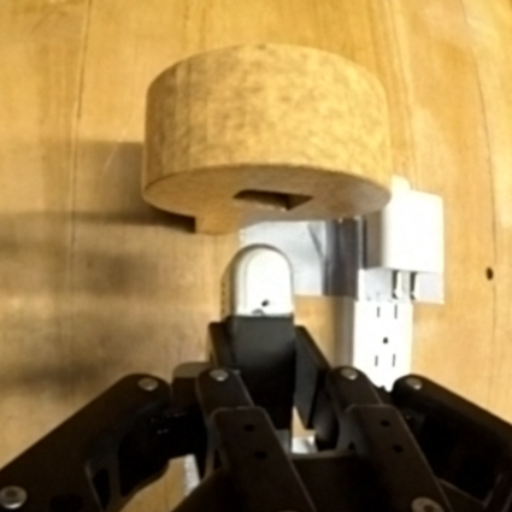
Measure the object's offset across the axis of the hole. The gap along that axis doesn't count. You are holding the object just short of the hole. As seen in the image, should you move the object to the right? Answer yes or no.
Yes
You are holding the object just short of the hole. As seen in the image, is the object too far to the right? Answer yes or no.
No
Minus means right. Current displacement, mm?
4.3 mm
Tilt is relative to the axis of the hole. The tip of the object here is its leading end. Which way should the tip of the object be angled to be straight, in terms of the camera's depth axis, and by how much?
Toward the camera, 9°
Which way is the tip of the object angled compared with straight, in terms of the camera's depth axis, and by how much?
Away from the camera, 9°
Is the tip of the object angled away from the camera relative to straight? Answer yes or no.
yes
